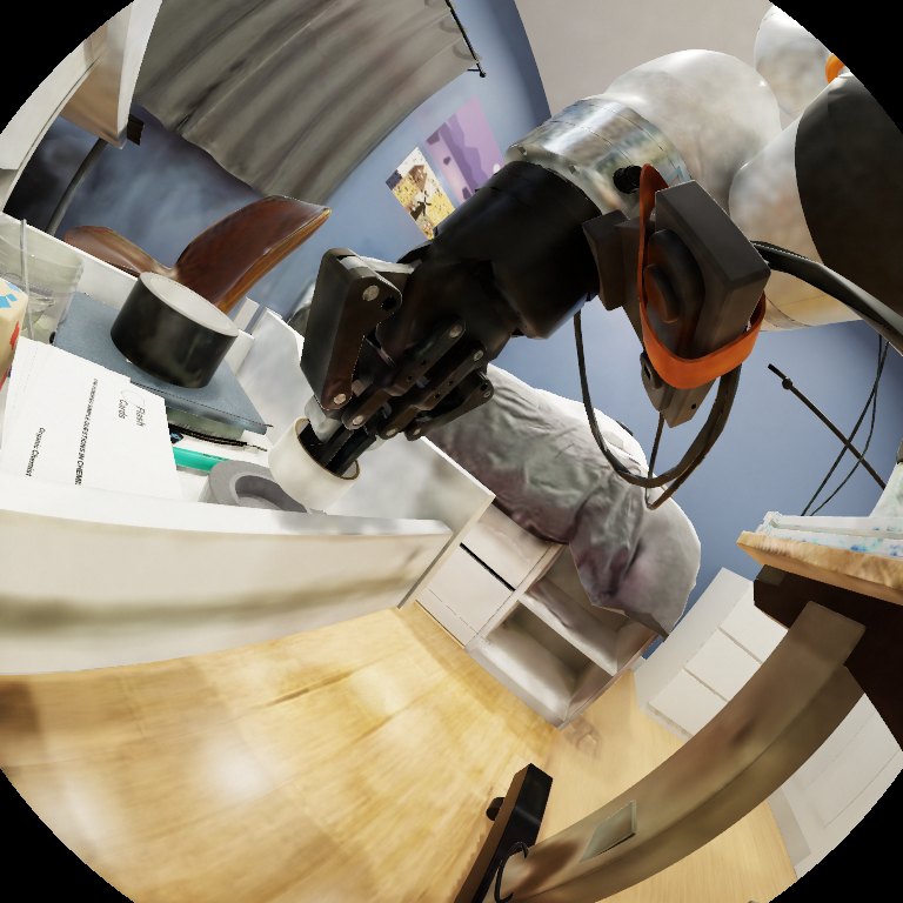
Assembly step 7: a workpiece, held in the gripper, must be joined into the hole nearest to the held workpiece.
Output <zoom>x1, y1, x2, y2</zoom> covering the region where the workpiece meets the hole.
<zoom>180, 390, 390, 600</zoom>
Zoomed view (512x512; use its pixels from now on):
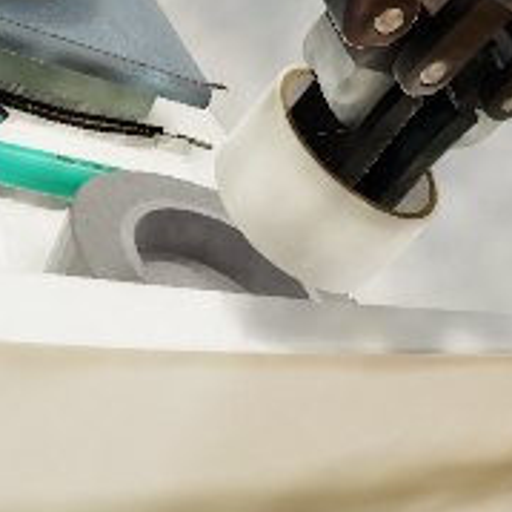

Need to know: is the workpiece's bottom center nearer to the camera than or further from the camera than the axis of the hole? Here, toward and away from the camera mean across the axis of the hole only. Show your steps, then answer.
Bottom at (298, 211), hole at (225, 271)
Gap along the axis ≈ 26.1 mm
Pushed straight in, it lands at (246, 301)
Its miss has a component of 14.7 px nearer to the camera
Scale that way ≈ 2.0 px/mm
Offset = 14.7 / 2.0 = 7.4 mm
So: nearer

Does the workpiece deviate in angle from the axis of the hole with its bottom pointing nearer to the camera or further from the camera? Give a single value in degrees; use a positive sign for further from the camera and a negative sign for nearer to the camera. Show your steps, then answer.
If it were straight, the workpiece would be seen about 68° from end-on
It's seen about 60° from end-on
Its upper end leans 68 - 60 = 8° nearer to the camera, so its bottom points further from the camera
So: +8
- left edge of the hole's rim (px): (140, 217)
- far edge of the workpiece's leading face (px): (322, 170)
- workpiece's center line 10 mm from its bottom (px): (324, 181)
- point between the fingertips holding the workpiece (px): (318, 190)
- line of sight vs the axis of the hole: 62 degrees
